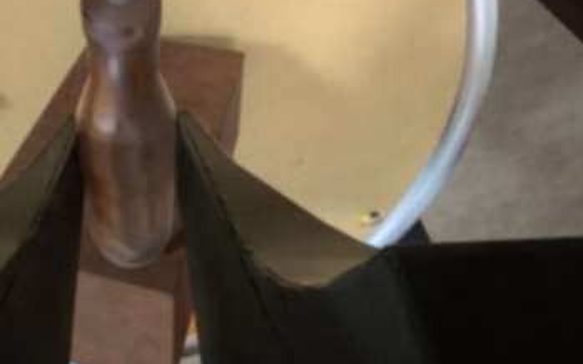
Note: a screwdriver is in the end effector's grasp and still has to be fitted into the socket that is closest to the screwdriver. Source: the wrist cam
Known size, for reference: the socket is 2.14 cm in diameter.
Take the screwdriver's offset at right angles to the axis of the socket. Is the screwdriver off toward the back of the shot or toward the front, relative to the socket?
Toward the front
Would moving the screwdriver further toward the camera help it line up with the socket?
No
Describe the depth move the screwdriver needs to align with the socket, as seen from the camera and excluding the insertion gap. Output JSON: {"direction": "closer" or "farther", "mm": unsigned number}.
{"direction": "farther", "mm": 13}
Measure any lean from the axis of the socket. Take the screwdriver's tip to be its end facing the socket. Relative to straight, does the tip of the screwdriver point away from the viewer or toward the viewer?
away
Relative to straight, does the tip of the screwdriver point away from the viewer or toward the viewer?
away
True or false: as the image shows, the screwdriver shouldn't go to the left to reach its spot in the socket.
True
